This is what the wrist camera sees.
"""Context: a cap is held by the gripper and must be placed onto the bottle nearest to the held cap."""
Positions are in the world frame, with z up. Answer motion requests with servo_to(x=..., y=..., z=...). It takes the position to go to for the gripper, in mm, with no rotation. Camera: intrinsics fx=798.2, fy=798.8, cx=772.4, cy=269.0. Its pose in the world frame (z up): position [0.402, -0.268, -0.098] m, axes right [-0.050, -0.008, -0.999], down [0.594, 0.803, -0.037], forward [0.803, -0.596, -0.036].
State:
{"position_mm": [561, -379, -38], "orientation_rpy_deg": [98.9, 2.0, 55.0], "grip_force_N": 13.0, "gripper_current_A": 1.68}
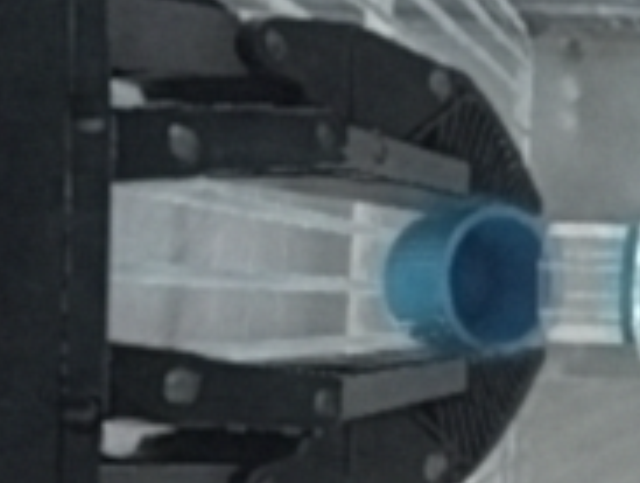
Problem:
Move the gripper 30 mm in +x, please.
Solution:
servo_to(x=591, y=-379, z=-38)
